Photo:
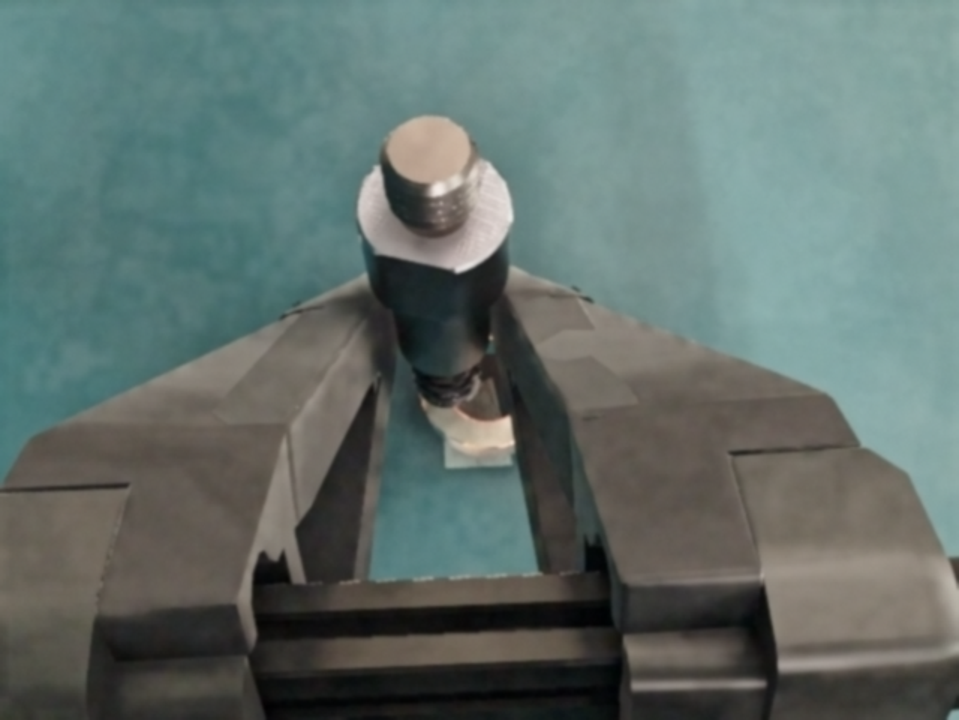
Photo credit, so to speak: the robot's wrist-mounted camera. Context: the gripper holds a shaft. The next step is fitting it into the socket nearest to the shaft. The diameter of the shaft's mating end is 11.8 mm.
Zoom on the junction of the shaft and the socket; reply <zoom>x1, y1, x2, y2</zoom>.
<zoom>290, 160, 590, 460</zoom>
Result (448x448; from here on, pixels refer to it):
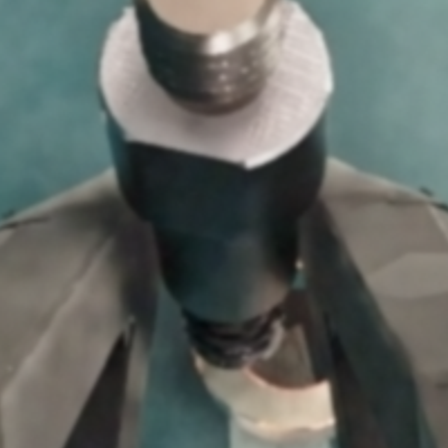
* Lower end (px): [235, 330]
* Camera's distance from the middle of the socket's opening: 18.0 cm
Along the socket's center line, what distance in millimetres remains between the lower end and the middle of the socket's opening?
Hard to tell when looking along the axis: roughly 0 to 13 mm. A look from the side would settle it.
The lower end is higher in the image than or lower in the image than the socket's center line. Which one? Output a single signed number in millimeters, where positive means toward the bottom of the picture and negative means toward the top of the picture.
1.1
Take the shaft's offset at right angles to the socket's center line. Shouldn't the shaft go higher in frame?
Yes
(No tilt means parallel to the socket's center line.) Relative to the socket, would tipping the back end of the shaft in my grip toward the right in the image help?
No
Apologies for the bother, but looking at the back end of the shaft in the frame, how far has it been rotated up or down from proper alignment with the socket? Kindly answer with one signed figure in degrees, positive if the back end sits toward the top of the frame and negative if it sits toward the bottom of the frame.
+10°
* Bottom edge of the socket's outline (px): [294, 390]
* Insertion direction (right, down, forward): [0.05, 0.26, 0.96]
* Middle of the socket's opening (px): [294, 327]
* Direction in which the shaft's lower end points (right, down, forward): [0.00, 0.42, 0.91]
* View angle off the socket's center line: 14 deg
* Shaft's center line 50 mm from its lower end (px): [217, 102]
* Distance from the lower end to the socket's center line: 6.9 mm
